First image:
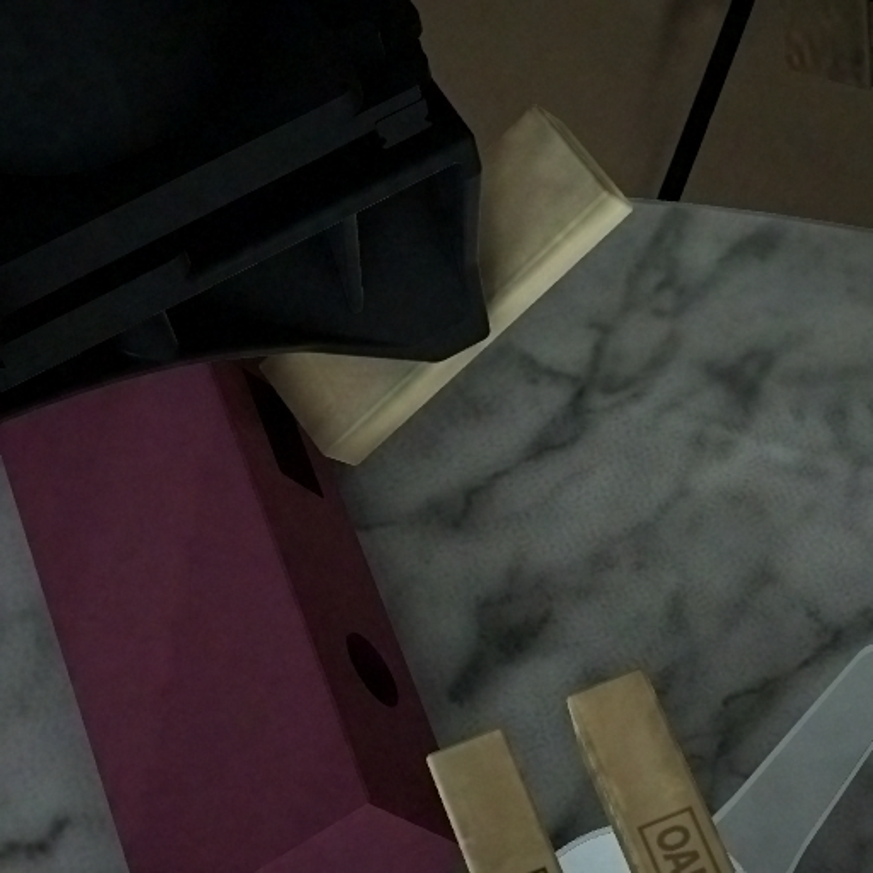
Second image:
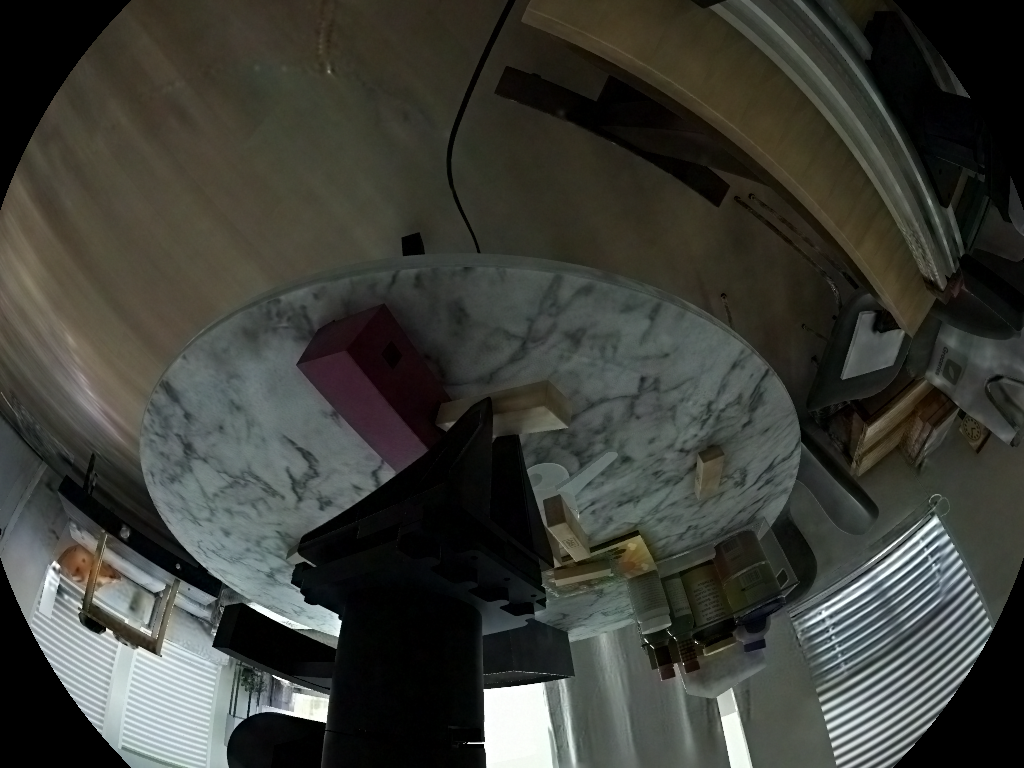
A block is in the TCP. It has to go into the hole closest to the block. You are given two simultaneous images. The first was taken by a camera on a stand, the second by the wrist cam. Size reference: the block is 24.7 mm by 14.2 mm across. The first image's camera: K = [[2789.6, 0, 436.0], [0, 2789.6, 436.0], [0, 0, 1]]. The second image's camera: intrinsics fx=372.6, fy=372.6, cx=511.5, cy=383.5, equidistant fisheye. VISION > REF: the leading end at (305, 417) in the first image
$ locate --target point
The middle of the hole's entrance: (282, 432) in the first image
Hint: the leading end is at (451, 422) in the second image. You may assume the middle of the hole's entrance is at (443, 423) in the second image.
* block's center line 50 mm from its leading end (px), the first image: (489, 245)
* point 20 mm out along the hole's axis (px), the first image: (363, 379)
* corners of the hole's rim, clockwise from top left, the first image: (241, 366), (284, 395), (325, 499), (280, 472)
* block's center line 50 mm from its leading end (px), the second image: (517, 411)
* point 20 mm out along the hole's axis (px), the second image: (470, 421)
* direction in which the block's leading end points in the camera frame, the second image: [-0.79, 0.18, 0.58]
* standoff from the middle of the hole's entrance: 5.8 mm
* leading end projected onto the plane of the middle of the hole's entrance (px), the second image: (443, 423)
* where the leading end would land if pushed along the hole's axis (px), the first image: (282, 432)
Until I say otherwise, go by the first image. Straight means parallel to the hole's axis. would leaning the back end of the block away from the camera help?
no
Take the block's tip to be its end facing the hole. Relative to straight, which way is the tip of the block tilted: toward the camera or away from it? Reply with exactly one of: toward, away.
toward
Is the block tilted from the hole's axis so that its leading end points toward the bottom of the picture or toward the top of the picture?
down
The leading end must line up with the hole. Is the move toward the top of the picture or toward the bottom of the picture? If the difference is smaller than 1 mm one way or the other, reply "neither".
neither
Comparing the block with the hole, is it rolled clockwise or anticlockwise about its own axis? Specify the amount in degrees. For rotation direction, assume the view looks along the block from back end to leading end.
anticlockwise, 13°
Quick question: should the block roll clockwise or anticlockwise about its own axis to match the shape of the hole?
clockwise
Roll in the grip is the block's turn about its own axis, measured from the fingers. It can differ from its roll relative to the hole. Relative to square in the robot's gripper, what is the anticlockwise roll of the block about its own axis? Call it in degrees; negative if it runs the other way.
14
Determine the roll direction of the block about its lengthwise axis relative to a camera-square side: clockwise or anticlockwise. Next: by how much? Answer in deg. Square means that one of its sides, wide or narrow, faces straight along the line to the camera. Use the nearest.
clockwise, 26°
